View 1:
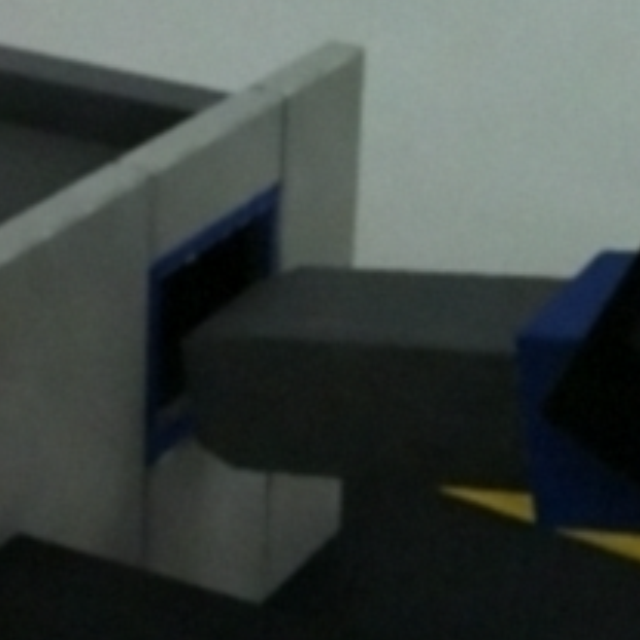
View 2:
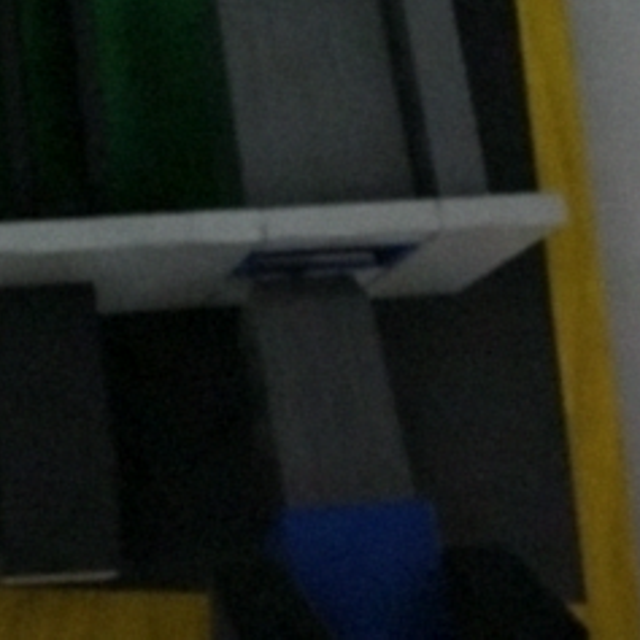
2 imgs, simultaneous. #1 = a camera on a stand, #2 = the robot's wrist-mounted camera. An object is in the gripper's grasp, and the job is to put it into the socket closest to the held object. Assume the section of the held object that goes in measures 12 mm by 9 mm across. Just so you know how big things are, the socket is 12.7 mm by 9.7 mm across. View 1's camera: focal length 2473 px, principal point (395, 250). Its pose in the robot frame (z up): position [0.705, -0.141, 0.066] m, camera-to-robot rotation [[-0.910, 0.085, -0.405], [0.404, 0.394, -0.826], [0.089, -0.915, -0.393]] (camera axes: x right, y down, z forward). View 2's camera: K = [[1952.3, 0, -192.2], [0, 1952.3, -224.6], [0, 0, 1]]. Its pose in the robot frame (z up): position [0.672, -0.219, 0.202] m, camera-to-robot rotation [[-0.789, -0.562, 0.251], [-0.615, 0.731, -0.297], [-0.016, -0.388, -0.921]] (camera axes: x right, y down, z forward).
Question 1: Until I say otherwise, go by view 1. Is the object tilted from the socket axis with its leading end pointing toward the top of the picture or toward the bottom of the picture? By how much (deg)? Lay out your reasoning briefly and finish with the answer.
Leading end at (225, 362)
20 mm back along its center line: (519, 381)
If it were straight, that would be at (520, 438)
The difference has a component of 54.6 px toward the top of the picture
At about 16.86 px/mm, that's 54.6 / 16.86 = 3.2 mm
Its back end leans asin(3.2 / 20) = 9° that way, so its leading end points toward the bottom of the picture
=> 9° down
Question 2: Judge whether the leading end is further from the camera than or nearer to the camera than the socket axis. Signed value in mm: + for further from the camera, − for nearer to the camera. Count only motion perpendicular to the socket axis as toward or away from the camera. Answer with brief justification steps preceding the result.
View 1: leading end at (225, 362), socket at (215, 322)
View 2: leading end at (296, 287), socket at (323, 260)
Let g be the gap along the axis, d the offset away from view 1's camera, and s the offset downward in view 1
s ≈ 2.3 mm
In view 1 it looks 1.2 mm out along the axis: 0.9 g + 0.43 d = 1.2
In view 2 it looks -3.1 mm across the axis (right is positive): 0.75 d - 0.66 s = -3.1
Solving: g = 2.3 mm, d = -2.1 mm
=> -2.1
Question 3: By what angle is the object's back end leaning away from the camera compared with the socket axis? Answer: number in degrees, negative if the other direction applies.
-5
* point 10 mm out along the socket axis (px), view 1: (356, 357)
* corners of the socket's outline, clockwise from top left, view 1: (164, 282), (267, 213), (262, 358), (160, 437)
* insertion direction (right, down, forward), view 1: [-0.90, -0.21, 0.37]
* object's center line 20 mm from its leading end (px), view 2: (337, 488)
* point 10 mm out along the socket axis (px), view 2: (340, 361)
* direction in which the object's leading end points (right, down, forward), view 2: [-0.05, -0.81, 0.58]
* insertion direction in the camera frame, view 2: [-0.05, -0.91, 0.42]
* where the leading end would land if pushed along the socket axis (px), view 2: (293, 263)
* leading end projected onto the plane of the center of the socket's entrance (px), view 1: (192, 354)
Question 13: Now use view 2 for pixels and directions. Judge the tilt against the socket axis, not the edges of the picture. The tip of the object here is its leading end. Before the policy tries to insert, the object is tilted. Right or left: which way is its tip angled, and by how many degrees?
Left, 2 degrees
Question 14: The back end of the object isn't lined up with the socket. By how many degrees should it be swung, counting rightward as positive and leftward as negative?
-2°
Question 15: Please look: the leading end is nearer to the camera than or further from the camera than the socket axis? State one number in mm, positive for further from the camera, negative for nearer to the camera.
+0.4
